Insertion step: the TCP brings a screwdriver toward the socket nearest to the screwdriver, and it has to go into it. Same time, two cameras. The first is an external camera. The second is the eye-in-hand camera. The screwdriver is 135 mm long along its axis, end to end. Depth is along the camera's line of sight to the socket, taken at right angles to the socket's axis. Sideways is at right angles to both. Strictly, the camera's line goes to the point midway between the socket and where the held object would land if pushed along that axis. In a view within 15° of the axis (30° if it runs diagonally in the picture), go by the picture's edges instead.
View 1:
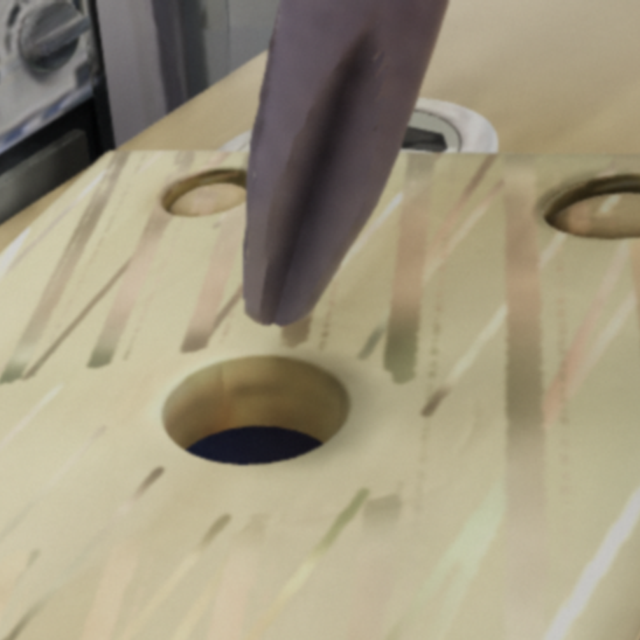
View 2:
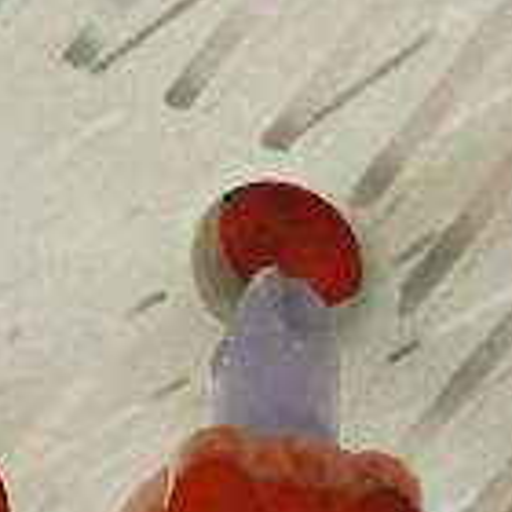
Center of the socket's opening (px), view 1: (250, 406)
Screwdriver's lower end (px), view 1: (272, 315)
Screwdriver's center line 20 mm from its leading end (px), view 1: (346, 55)
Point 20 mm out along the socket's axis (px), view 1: (247, 205)
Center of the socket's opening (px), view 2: (275, 264)
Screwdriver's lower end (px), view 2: (276, 293)
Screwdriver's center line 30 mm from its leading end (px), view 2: (275, 439)
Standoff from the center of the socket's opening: 8.7 mm
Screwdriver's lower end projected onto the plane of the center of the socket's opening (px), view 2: (300, 260)
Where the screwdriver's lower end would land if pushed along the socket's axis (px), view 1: (272, 394)

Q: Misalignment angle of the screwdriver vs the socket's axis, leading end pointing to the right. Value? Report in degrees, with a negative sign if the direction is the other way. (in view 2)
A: -13

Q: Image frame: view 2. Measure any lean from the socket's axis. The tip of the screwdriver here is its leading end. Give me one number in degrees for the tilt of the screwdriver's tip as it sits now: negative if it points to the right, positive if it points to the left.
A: +13°

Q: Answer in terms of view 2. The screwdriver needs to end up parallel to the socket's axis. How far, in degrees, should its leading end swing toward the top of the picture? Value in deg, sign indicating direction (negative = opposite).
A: -2

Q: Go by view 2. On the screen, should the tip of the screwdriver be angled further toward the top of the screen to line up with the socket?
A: No

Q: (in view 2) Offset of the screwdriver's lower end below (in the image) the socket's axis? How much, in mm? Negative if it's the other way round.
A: -0.5

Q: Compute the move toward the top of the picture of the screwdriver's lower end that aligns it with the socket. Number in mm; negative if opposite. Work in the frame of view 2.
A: -0.5

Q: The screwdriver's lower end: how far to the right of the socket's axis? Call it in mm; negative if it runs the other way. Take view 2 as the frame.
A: 2.2

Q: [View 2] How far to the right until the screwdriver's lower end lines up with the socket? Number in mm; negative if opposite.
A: -2.2

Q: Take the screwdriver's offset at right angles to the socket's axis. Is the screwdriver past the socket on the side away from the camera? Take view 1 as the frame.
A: Yes

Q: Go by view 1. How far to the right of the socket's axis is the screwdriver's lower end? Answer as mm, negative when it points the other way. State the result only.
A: 1.7

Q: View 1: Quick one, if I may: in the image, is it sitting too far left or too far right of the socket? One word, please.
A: right
